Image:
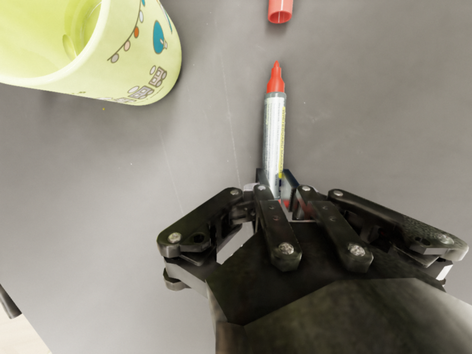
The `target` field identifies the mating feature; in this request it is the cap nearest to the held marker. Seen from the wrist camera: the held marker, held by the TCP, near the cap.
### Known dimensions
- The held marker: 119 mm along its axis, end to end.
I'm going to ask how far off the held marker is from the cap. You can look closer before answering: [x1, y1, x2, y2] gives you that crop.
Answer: [220, 0, 350, 130]
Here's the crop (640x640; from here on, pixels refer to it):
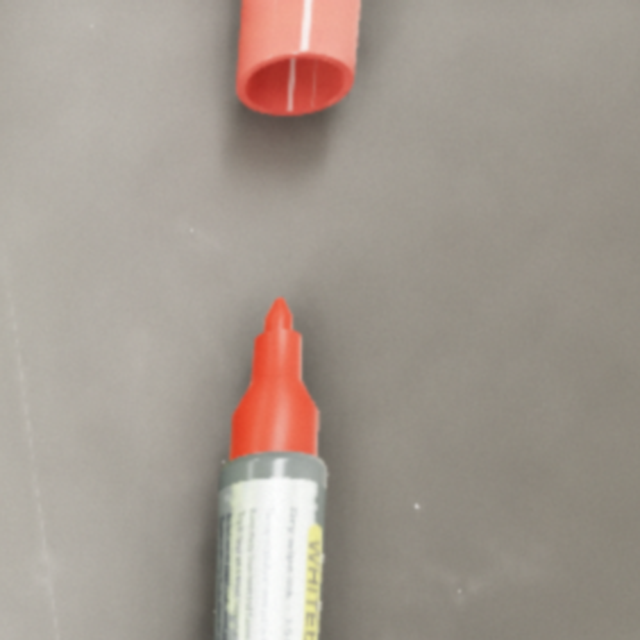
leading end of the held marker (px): (279, 298)
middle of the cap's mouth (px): (294, 86)
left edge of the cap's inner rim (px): (244, 89)
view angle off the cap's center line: 65.5 degrees
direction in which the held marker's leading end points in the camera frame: [0.01, -0.99, -0.14]
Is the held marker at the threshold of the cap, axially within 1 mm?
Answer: no
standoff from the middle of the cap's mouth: 29.4 mm
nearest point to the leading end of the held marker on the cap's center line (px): (277, 299)
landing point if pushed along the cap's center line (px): (296, 84)
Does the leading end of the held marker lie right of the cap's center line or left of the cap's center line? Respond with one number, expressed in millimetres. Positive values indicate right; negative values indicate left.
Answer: 0.3
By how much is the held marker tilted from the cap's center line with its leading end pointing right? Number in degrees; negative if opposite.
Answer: -2.2
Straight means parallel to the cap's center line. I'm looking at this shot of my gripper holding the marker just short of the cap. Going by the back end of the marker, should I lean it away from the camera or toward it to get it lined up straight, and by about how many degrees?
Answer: Away from the camera, 7.5°
